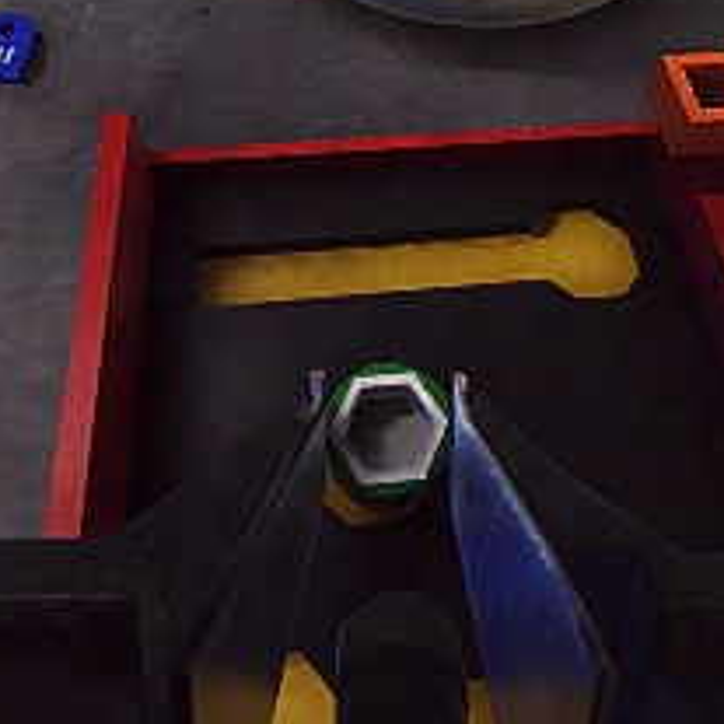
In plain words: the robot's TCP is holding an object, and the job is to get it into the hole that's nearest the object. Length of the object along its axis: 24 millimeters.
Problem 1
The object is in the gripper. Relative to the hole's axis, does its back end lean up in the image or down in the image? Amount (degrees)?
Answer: 5° down
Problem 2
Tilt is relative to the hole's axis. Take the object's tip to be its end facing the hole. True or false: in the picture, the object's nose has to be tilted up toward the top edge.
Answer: False
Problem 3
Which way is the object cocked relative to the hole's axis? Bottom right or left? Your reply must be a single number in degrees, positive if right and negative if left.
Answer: 0
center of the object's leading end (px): (385, 451)
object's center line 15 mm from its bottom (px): (387, 437)
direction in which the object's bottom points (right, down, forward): [-0.05, 0.46, 0.89]
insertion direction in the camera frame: [-0.05, 0.53, 0.85]
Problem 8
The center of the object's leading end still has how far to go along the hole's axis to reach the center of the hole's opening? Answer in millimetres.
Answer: Can't tell exactly from nearly end-on: roughly 0 to 11 mm. A look from the side would settle it.
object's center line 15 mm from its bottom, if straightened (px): (387, 430)
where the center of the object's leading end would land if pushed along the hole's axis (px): (384, 460)
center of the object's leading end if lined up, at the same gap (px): (370, 451)
